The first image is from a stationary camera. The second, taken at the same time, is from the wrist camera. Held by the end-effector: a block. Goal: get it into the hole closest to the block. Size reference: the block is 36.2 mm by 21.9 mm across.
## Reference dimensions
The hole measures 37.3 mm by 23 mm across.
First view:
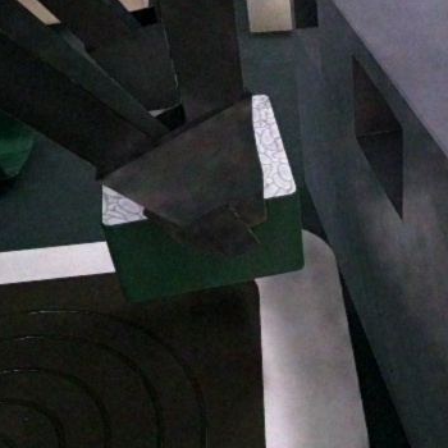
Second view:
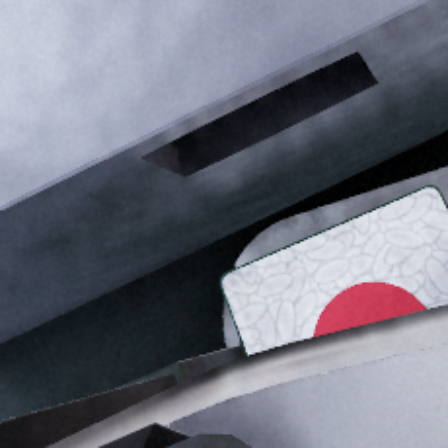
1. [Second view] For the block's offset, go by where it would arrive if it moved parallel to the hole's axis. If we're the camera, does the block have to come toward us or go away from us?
toward us
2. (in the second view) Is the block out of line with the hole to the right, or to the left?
right
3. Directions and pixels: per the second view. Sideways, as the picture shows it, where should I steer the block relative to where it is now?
Further left
